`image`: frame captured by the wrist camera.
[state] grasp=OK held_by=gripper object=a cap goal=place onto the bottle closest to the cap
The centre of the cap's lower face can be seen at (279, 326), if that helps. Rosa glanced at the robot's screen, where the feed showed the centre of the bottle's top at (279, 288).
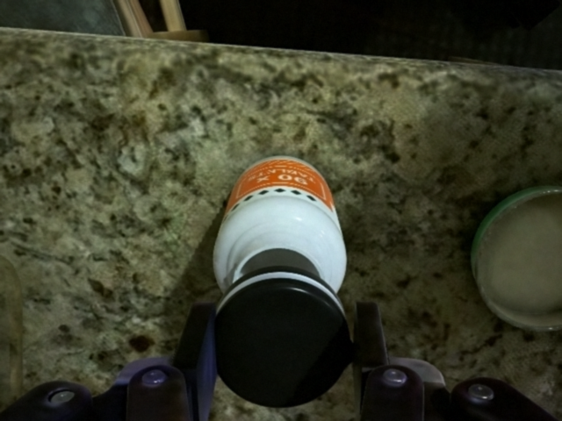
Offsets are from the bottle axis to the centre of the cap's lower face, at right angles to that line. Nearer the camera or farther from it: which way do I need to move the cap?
Nearer the camera.
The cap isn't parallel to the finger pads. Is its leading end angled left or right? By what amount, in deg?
Left, 0.6 deg
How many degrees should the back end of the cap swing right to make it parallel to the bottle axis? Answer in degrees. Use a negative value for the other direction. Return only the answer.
-1.1
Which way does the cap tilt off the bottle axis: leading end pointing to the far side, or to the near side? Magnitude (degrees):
Far side, 0.4 deg
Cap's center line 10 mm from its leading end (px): (280, 342)
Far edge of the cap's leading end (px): (278, 384)
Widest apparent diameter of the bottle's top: 93 px
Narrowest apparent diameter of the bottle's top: 85 px
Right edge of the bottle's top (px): (326, 289)
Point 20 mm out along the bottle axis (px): (278, 315)
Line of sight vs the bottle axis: 24.1 deg
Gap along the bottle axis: 22.9 mm
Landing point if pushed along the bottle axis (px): (280, 294)
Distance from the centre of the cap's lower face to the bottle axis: 2.4 mm
